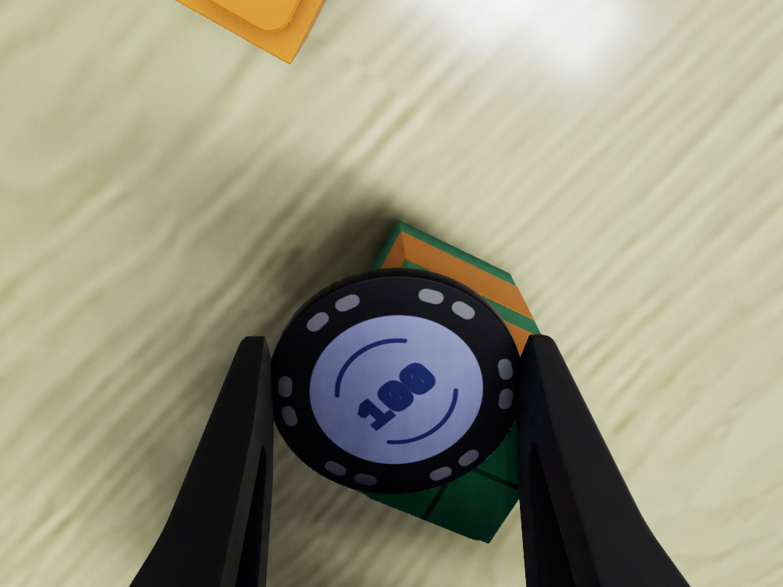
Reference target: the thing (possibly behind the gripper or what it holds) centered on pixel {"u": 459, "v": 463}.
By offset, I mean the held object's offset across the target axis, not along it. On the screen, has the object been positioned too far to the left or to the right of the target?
It has been positioned too far to the left.
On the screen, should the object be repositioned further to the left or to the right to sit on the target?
It should be repositioned further to the right.
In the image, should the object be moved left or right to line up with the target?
Right
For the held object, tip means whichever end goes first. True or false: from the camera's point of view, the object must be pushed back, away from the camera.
True
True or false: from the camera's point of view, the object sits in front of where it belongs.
True
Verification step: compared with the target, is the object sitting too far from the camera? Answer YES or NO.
NO
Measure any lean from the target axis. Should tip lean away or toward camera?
away
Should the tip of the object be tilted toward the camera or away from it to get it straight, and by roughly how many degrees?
Away from the camera, 3°
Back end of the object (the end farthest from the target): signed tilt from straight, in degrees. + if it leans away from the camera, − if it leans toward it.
3°
